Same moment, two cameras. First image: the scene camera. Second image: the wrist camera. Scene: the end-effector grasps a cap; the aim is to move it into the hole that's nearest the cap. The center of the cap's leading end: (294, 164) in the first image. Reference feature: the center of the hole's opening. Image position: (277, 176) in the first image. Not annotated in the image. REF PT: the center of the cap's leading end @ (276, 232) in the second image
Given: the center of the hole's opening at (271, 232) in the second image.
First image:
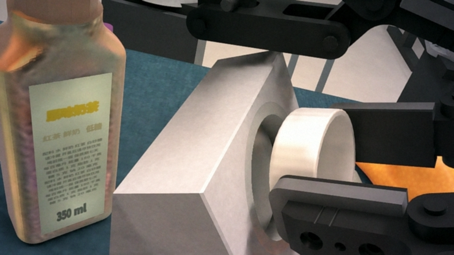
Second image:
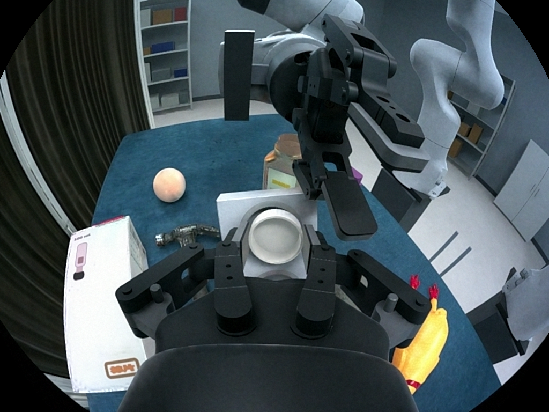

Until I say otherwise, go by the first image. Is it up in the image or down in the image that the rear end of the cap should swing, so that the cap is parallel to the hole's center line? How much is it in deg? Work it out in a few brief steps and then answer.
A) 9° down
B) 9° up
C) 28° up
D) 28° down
Leading end at (294, 164)
10 mm back along its center line: (321, 168)
If it were straight, that would be at (322, 163)
The difference has a component of 4.7 px down in the image
At about 2.94 px/mm, that's 4.7 / 2.94 = 1.6 mm
Its rear end leans asin(1.6 / 10) = 9° that way, so its leading end points up in the image
So: B

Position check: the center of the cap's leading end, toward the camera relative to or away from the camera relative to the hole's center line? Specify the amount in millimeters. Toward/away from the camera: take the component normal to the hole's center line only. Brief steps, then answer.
The first image: leading end at (294, 164), hole at (277, 176)
The second image: leading end at (276, 232), hole at (271, 232)
Let g be the gap along the axis, d the offset away from the first image's camera, and s the offset downward in the first image
s ≈ -4.0 mm
In the first image it looks 5.9 mm out along the axis: 0.93 g + 0.37 d + 0.01 s = 5.9
In the second image it looks 3.9 mm across the axis (right is positive): 0.61 d - 0.79 s = 3.9
Solving: g = 5.9 mm, d = 1.2 mm
So: away, 1.2 mm

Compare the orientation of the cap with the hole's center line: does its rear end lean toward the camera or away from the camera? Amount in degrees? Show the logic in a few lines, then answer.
If it were straight, the cap would be seen about 71° from end-on
It's seen about 66° from end-on
Its rear end leans 71 - 66 = 5° toward the camera, so its leading end points away from the camera
So: toward, 5°
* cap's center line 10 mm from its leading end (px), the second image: (275, 237)
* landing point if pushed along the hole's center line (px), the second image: (275, 229)
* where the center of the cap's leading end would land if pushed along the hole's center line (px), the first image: (278, 165)
